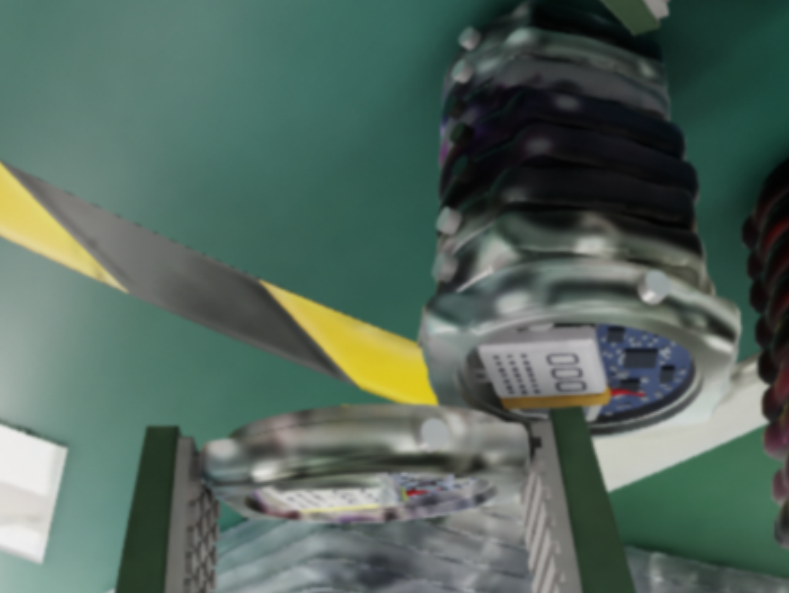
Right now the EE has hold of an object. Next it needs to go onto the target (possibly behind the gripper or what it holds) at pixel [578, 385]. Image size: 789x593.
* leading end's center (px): (368, 440)
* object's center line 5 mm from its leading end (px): (369, 471)
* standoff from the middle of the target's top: 0.94 cm
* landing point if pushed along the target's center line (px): (377, 385)
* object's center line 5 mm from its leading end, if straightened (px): (363, 470)

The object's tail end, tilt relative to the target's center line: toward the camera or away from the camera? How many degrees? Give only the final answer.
8.8 deg away

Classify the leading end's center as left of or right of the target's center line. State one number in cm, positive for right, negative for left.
-3.06

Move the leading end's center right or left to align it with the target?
right

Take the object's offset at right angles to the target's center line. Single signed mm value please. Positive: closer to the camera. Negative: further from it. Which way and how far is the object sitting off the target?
-6.1
